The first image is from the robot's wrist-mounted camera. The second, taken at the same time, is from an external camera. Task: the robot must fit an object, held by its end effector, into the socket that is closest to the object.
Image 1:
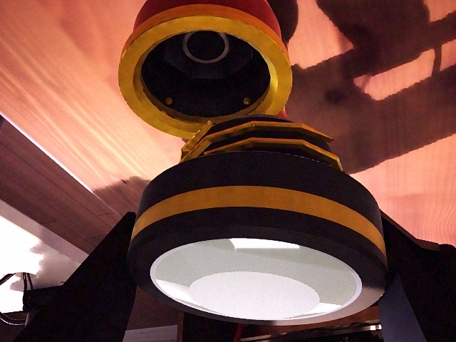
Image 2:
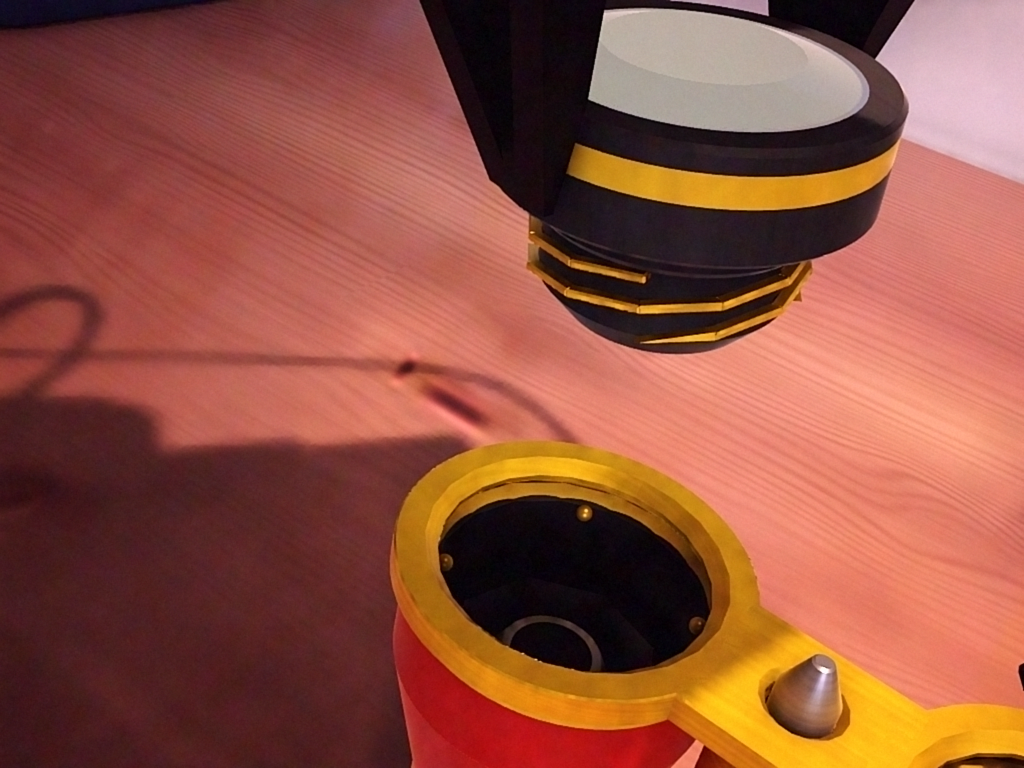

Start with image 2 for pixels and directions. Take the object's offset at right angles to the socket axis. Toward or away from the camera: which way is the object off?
Away from the camera
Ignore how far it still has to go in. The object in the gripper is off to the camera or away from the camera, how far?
Away from the camera, 18.9 mm.
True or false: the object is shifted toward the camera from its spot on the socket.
False
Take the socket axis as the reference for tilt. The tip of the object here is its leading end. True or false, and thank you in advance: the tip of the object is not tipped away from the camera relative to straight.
False
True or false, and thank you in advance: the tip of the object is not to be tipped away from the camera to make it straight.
True
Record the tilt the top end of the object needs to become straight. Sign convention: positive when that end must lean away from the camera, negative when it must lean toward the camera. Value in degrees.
3°
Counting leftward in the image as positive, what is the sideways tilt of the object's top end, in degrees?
5°
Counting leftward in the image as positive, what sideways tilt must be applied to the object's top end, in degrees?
-5°
